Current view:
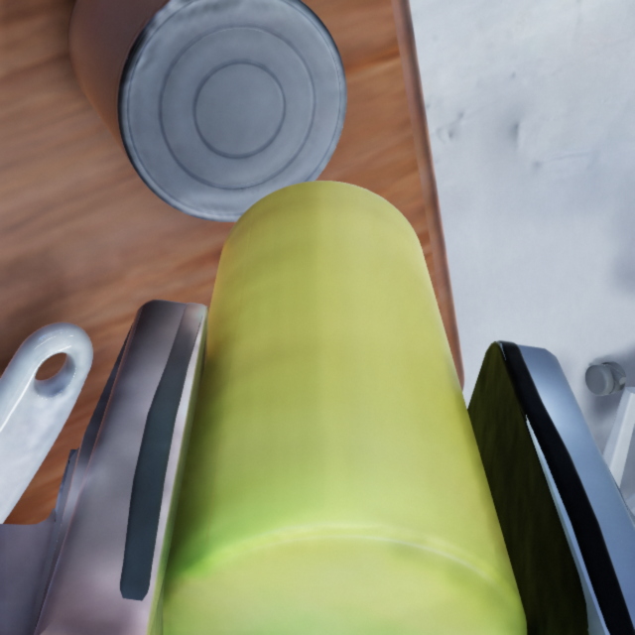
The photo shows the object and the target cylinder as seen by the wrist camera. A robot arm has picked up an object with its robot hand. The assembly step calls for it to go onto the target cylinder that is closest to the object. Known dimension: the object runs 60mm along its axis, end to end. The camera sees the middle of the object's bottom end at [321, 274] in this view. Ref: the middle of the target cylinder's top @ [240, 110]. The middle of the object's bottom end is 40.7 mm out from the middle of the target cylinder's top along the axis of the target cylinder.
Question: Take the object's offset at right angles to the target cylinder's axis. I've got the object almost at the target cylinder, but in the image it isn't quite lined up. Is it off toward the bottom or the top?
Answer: bottom

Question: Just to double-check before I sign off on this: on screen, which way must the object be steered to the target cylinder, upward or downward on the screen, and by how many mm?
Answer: Upward, 13 mm

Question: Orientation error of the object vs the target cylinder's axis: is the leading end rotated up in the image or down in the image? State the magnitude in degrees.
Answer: 1° up

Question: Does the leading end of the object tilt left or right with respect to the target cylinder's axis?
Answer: right

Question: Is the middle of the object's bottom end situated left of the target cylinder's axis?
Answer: yes

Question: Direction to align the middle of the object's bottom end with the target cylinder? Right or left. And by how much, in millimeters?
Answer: 2 mm right

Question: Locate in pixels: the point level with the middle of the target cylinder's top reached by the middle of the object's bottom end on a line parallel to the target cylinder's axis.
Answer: [233, 181]

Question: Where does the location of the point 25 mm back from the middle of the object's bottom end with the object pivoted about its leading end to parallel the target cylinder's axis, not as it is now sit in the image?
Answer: [407, 364]
